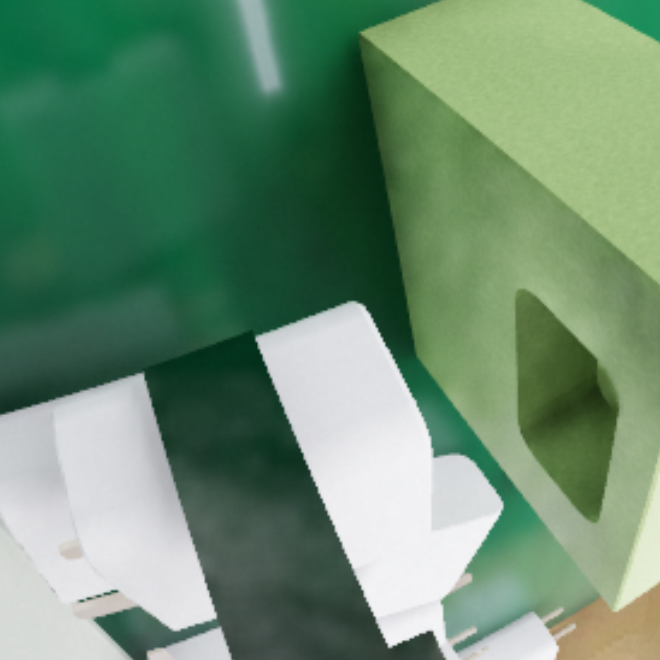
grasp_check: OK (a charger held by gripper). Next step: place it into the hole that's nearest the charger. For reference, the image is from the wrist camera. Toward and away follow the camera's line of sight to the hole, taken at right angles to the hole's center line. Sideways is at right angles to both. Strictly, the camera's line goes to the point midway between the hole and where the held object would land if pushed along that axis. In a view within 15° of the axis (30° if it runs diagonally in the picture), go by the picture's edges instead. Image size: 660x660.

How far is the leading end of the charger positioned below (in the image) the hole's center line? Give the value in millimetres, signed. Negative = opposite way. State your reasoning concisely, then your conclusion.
Leading end at [398, 430], hole at [560, 416]
Gap along the axis ≈ 28.0 mm
Pushed straight in, it lands at [538, 354]
Its miss has a component of 64.6 px up in the image
Scale that way ≈ 5.47 px/mm
Offset = 64.6 / 5.47 = 11.8 mm
So: -11.8
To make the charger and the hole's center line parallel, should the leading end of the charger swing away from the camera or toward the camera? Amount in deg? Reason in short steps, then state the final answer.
If it were straight, the charger would be seen about 80° from end-on
It's seen about 82° from end-on
Its tail end leans 82 - 80 = 2° away from the camera, so its leading end points toward the camera
So: Away, 2°
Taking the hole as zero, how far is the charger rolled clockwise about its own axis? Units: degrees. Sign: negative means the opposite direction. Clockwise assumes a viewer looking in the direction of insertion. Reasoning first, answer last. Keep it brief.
Across its leading end, its midline runs from [366, 365] to [434, 501]
Matched to the hole, that would run from [367, 372] to [433, 495]
So it's rolled about 9° clockwise
So: 9
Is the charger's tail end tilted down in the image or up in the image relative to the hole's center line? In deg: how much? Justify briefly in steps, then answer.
Leading end at [398, 430]
50 mm back along its center line: [115, 531]
If it were straight, that would be at [123, 555]
The difference has a component of 24.7 px up in the image
At about 5.98 px/mm, that's 24.7 / 5.98 = 4.1 mm
Its tail end leans asin(4.1 / 50) = 5° that way, so its leading end points down in the image
So: Up, 5°
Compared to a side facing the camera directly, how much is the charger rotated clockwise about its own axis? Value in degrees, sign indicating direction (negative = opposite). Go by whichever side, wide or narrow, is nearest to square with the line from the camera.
-24
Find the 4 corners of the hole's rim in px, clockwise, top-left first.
[513, 273], [622, 385], [596, 533], [517, 436]
